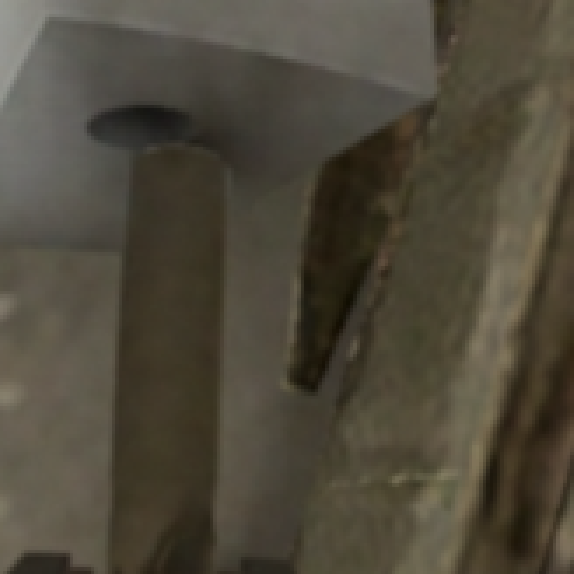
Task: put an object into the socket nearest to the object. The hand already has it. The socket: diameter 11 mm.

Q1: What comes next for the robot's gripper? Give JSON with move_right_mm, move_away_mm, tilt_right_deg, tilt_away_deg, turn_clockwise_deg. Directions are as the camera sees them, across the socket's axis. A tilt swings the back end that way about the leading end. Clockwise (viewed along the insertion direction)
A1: {"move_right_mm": -3.5, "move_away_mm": -5.4, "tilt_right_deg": 2, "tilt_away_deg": 7, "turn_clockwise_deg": 0}
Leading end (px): (178, 165)
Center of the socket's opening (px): (143, 128)
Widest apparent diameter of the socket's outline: 114 px
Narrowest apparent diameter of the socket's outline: 45 px
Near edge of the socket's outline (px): (142, 104)
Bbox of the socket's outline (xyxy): [86, 105, 200, 149]
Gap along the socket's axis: 1.9 mm
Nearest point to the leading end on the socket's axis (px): (143, 145)
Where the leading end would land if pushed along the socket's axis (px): (179, 149)
